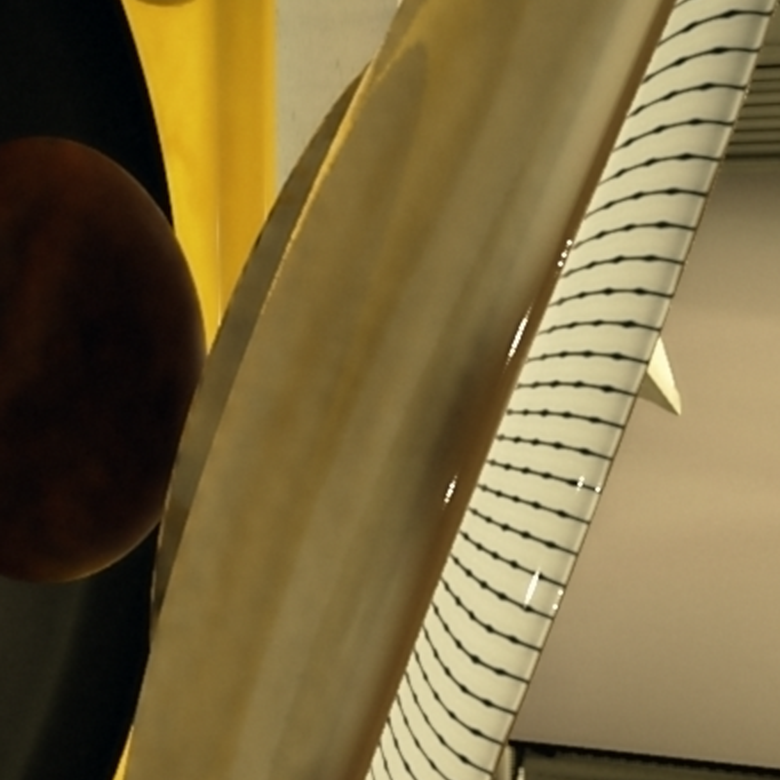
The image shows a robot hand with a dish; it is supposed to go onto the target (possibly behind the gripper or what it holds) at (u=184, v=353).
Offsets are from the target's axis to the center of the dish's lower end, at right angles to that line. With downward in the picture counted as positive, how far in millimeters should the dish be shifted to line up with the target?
-5.5 mm

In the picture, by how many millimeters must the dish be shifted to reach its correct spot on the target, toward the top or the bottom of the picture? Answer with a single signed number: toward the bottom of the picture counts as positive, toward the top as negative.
-5.5 mm

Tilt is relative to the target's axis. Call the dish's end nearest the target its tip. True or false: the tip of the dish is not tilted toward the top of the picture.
False

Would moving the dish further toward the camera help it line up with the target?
No

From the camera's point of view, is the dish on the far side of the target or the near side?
The near side

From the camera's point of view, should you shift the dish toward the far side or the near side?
The far side
